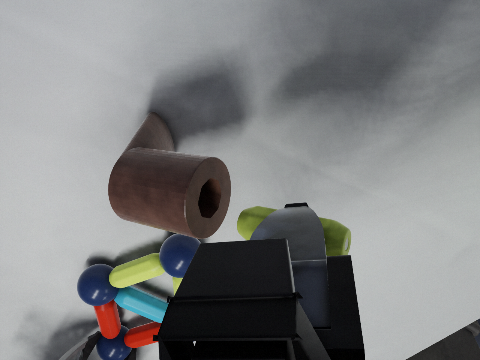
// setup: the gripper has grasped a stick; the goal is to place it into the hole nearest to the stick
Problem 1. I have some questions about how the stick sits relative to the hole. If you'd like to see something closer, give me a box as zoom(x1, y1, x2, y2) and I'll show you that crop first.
zoom(180, 110, 390, 320)
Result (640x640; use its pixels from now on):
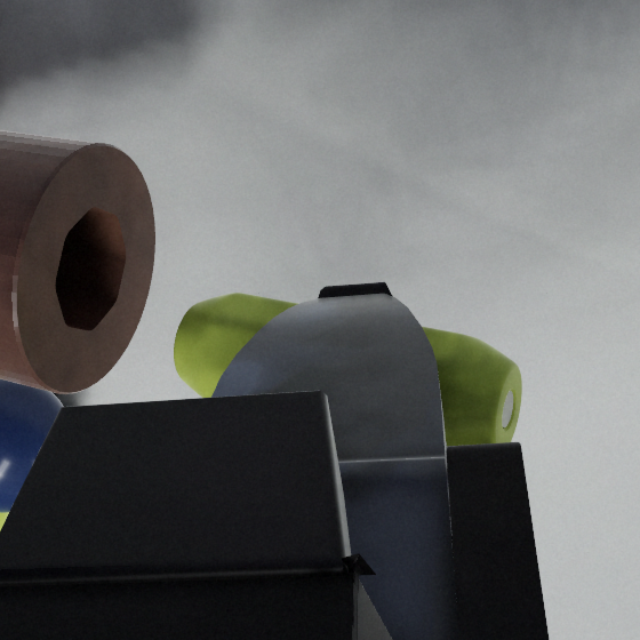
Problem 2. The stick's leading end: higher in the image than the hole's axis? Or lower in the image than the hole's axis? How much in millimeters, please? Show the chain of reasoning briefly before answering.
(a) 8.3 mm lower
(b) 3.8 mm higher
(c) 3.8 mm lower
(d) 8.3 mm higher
Leading end at x=193, y=341, hole at x=92, y=269
Gap along the axis ≈ 18.6 mm
Pushed straight in, it lands at x=98, y=321
Its miss has a component of 49.4 px down in the image
Scale that way ≈ 5.93 px/mm
Offset = 49.4 / 5.93 = 8.3 mm
Final answer: a
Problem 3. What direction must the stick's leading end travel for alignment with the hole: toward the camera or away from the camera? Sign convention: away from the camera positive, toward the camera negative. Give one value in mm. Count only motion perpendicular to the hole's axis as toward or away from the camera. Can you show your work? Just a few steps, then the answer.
Leading end at x=193, y=341, hole at x=92, y=269
Gap along the axis ≈ 18.6 mm
Pushed straight in, it lands at x=98, y=321
Its miss has a component of 16.7 px away from the camera
Scale that way ≈ 3.09 px/mm
Offset = 16.7 / 3.09 = 5.4 mm
Final answer: -5.4
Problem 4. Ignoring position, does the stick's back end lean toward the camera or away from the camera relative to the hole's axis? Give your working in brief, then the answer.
If it were straight, the stick would be seen about 64° from end-on
It's seen about 60° from end-on
Its back end leans 64 - 60 = 4° toward the camera, so its leading end points away from the camera
Final answer: toward
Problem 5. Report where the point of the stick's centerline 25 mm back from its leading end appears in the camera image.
x=333, y=371
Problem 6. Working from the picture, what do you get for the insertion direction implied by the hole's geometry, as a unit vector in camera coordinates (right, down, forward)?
[-0.87, -0.14, 0.47]
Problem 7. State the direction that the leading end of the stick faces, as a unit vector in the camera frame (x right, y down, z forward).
[-0.84, -0.12, 0.53]
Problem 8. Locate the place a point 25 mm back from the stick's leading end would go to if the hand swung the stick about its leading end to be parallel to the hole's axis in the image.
x=336, y=372
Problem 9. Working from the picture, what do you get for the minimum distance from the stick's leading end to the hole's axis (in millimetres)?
9.9 mm
